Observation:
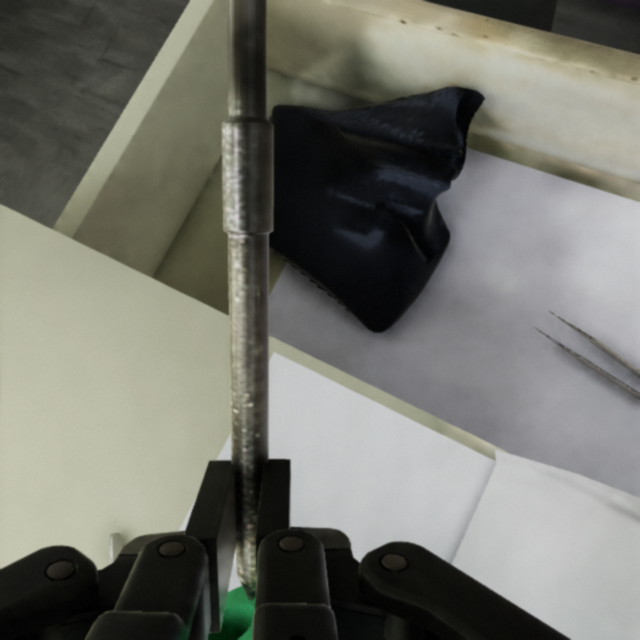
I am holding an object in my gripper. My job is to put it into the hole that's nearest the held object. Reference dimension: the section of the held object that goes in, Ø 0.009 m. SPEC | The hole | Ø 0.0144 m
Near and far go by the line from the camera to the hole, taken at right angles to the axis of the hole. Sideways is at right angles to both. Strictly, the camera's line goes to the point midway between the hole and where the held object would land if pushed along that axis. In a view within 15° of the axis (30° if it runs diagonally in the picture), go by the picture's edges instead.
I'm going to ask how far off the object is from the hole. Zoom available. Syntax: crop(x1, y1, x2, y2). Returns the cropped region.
crop(150, 440, 350, 640)
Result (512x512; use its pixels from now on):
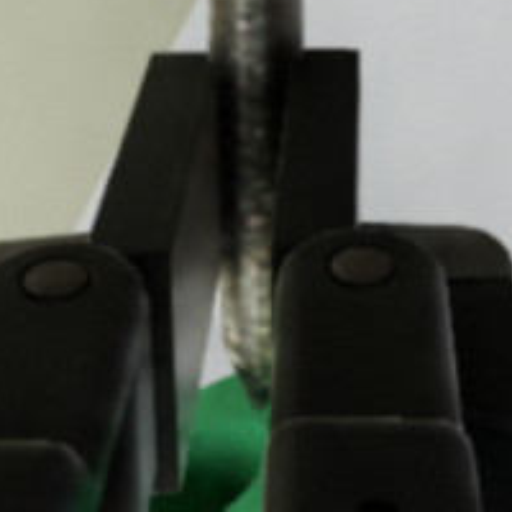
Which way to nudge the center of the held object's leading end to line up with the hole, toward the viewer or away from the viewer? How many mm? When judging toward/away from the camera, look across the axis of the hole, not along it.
Toward, 2.2 mm
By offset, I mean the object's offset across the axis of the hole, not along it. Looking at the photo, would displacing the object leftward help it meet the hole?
Yes
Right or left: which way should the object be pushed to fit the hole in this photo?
It should be pushed to the left.
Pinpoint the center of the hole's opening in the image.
(204, 473)
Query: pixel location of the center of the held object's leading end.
(259, 407)
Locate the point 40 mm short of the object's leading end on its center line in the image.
(256, 48)
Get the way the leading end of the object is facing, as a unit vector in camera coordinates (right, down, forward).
[-0.02, 0.97, 0.22]
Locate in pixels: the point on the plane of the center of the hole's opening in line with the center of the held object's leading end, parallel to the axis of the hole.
(263, 416)
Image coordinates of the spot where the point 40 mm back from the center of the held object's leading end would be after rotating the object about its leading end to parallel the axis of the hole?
(75, 86)
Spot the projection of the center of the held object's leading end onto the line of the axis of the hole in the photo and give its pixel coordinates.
(199, 464)
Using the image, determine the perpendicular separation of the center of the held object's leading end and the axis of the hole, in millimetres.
8.0 mm
